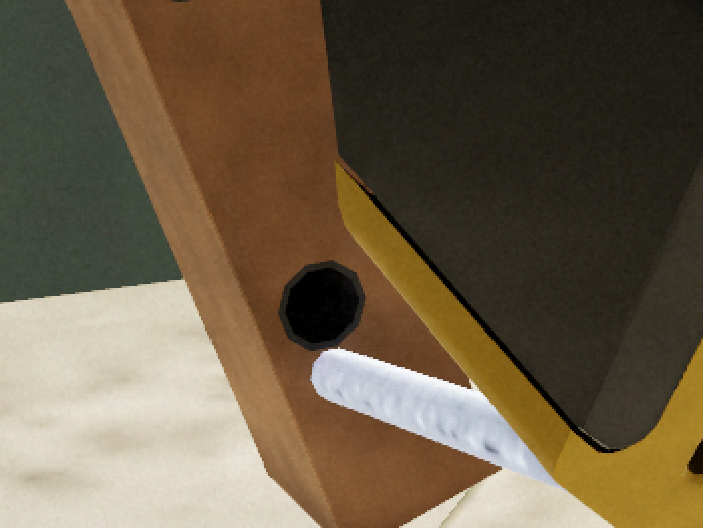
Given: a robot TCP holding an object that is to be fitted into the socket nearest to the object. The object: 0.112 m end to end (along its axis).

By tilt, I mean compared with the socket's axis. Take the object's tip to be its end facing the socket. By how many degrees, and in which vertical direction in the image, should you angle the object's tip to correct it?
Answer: 11° up
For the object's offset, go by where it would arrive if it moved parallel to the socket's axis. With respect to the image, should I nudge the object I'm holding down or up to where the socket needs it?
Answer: up
